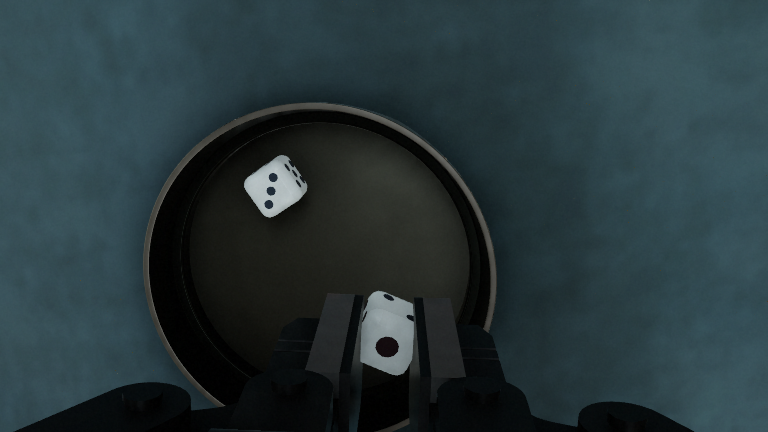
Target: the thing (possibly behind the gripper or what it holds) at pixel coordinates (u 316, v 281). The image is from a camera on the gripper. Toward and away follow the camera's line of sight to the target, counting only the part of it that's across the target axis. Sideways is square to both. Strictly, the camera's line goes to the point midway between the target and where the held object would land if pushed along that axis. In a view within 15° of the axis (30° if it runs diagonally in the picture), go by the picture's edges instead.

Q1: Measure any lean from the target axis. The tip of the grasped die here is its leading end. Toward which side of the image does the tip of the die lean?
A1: Left
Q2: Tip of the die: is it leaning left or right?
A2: Left.
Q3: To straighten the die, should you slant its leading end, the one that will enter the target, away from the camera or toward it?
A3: away
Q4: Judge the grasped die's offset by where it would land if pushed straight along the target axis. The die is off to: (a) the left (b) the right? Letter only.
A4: b
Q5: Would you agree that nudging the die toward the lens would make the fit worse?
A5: Yes
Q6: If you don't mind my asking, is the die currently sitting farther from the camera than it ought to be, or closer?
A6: closer
